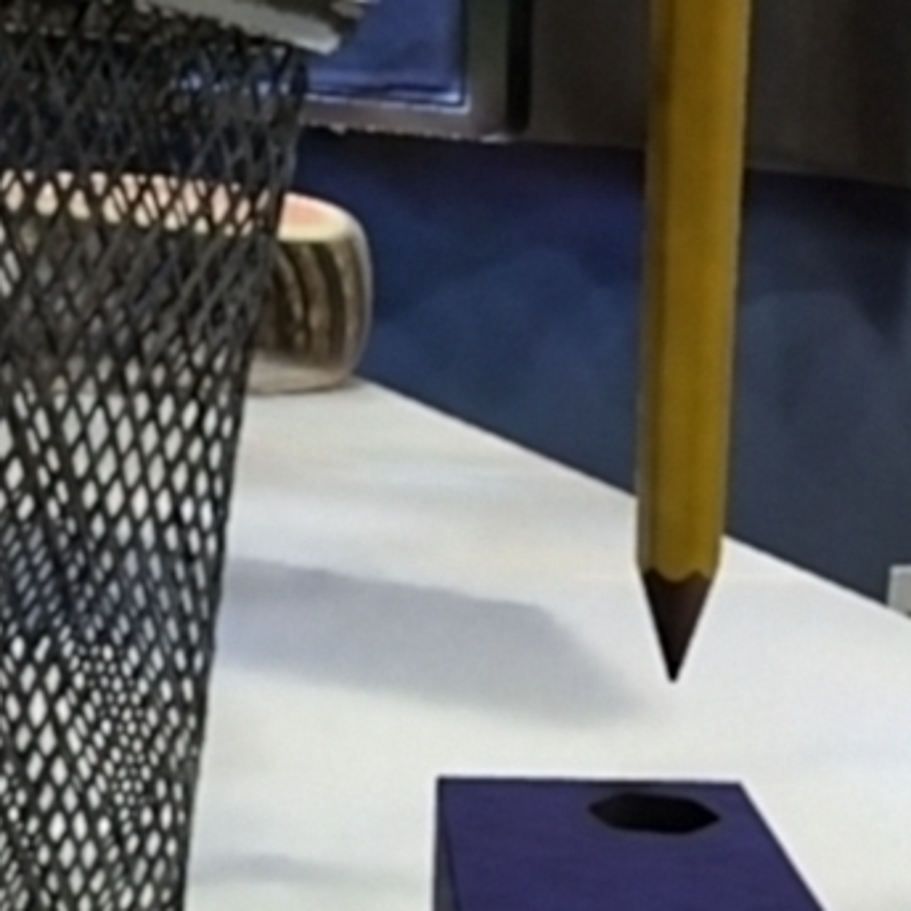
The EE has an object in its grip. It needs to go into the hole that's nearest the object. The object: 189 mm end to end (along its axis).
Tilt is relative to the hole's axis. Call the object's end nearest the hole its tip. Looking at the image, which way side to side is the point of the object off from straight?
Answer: Right
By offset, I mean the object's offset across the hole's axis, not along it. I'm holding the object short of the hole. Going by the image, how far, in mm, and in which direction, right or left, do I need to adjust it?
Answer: 0.9 mm, left
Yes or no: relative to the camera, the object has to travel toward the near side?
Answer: Yes
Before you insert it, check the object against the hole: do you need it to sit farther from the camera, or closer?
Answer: Closer
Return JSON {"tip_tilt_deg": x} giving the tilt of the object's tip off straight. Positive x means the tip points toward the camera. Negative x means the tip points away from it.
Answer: {"tip_tilt_deg": -2}
